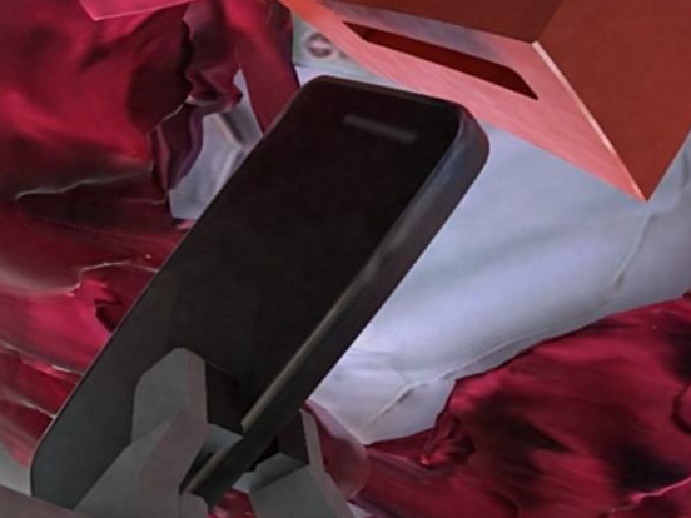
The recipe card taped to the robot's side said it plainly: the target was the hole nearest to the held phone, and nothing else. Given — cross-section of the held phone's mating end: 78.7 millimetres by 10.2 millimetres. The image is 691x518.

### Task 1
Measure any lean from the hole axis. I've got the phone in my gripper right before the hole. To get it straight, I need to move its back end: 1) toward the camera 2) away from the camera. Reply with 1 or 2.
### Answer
2
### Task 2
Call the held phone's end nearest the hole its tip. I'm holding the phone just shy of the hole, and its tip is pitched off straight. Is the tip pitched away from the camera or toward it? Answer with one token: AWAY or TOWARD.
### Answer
AWAY
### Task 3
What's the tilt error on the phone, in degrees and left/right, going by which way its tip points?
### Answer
2° right
